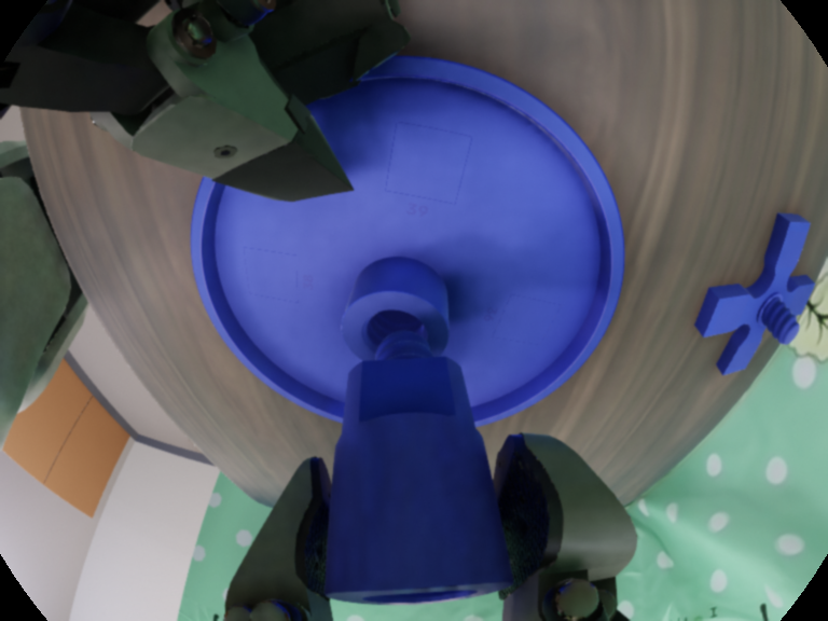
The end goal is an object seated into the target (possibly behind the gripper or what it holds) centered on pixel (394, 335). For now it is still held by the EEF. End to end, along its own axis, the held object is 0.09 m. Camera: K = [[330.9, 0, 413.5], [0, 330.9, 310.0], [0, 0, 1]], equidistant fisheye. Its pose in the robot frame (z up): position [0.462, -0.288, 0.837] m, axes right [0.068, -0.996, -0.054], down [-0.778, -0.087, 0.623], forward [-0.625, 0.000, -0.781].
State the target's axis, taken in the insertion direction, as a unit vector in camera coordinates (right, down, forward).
[0.05, -0.62, 0.78]
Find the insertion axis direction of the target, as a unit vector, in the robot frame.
[0.00, 0.00, -1.00]
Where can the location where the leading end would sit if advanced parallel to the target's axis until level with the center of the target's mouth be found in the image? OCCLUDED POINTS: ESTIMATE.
(404, 339)
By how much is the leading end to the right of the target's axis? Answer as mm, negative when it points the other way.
4
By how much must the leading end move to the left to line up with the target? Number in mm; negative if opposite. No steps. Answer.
4
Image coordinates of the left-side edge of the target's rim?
(362, 330)
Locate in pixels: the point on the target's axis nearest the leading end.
(393, 341)
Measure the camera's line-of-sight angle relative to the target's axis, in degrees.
43°
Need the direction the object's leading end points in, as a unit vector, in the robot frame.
[-0.07, 0.11, -0.99]
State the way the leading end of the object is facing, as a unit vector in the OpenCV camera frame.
[-0.06, -0.57, 0.82]
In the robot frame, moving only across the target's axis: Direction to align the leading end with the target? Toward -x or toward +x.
+x
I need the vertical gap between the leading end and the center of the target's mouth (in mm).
4 mm
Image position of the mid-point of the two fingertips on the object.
(410, 455)
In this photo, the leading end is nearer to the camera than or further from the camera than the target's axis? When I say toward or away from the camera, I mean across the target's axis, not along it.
Further
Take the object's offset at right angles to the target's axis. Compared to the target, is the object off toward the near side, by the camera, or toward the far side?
Toward the far side, 2 mm.
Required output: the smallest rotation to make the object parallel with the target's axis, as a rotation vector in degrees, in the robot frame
[-6, -4, 0]
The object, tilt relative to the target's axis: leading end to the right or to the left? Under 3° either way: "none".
Left
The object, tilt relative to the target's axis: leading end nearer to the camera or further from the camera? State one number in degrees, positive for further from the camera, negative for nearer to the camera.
4
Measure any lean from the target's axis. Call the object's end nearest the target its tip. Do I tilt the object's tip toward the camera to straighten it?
Yes.
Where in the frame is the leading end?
(403, 346)
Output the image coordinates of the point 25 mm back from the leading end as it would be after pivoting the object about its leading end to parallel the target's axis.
(397, 397)
